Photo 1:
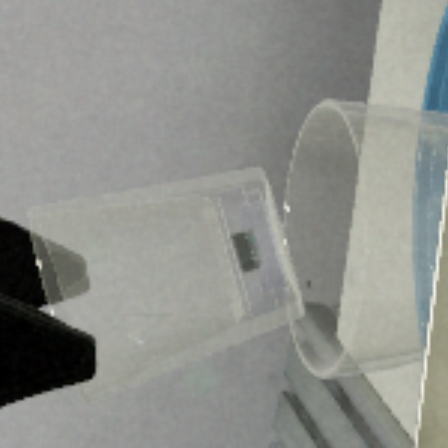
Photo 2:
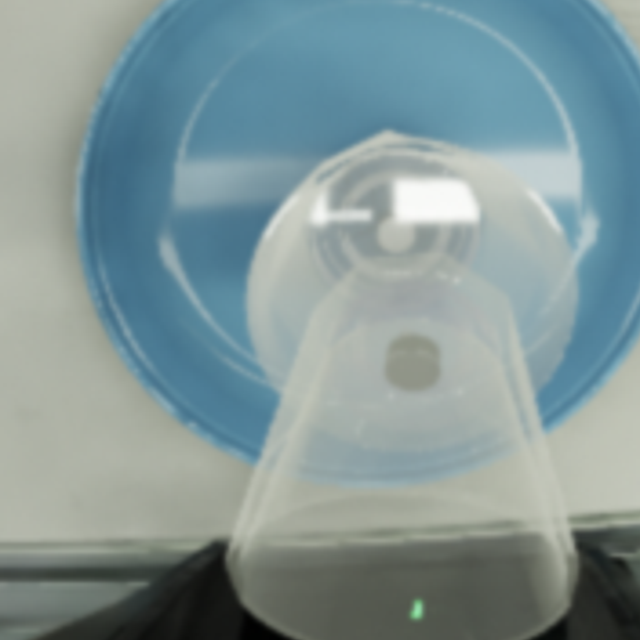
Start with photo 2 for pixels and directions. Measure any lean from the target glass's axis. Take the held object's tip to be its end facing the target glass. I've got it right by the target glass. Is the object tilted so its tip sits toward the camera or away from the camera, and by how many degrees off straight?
Tip toward the camera, 18°

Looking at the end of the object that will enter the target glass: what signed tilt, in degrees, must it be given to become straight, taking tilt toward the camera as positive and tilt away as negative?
-18°

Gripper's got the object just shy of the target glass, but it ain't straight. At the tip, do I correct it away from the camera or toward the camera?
Away

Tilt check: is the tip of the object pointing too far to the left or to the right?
right

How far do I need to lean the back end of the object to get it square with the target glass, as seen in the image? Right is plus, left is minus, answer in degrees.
11°
